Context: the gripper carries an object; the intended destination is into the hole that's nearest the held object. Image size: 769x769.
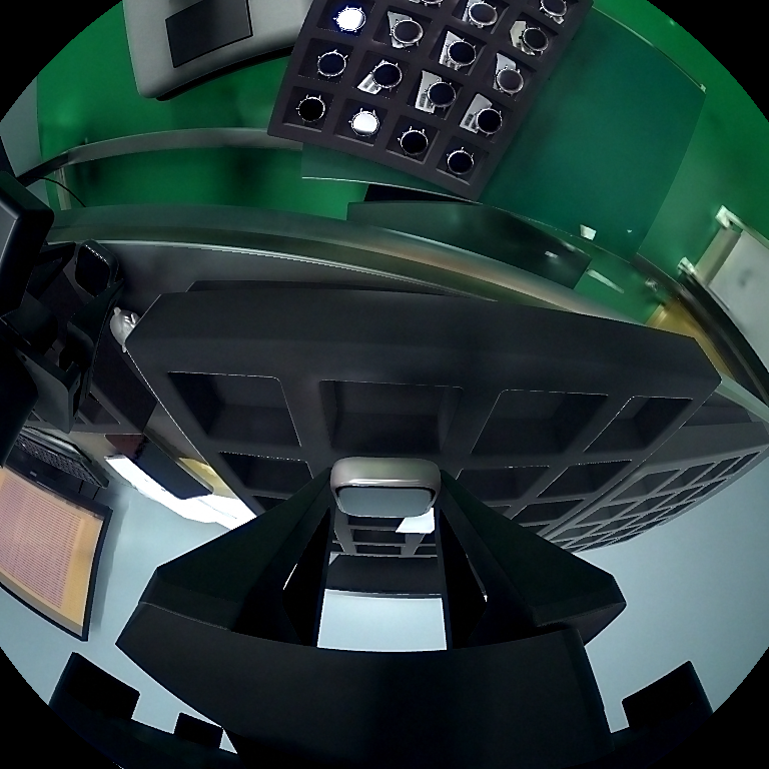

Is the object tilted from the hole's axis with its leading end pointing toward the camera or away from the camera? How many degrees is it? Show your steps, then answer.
Leading end at (385, 476)
10 mm back along its center line: (384, 501)
If it were straight, that would be at (384, 500)
The difference has a component of 0.6 px away from the camera
At about 0.93 px/mm, that's 0.6 / 0.93 = 0.6 mm
Its rear end leans asin(0.6 / 10) = 3° that way, so its leading end points toward the camera
Answer: toward, 3°
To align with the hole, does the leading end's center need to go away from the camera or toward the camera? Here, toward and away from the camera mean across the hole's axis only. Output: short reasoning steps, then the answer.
Leading end at (385, 476), hole at (388, 424)
Gap along the axis ≈ 33.4 mm
Pushed straight in, it lands at (387, 405)
Its miss has a component of 18.8 px toward the camera
Scale that way ≈ 1.27 px/mm
Offset = 18.8 / 1.27 = 14.8 mm
Answer: away
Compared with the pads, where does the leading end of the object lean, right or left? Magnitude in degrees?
0°
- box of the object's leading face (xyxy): [335, 452, 437, 492]
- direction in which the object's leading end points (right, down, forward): [0.02, -0.79, 0.61]
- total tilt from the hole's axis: 4°
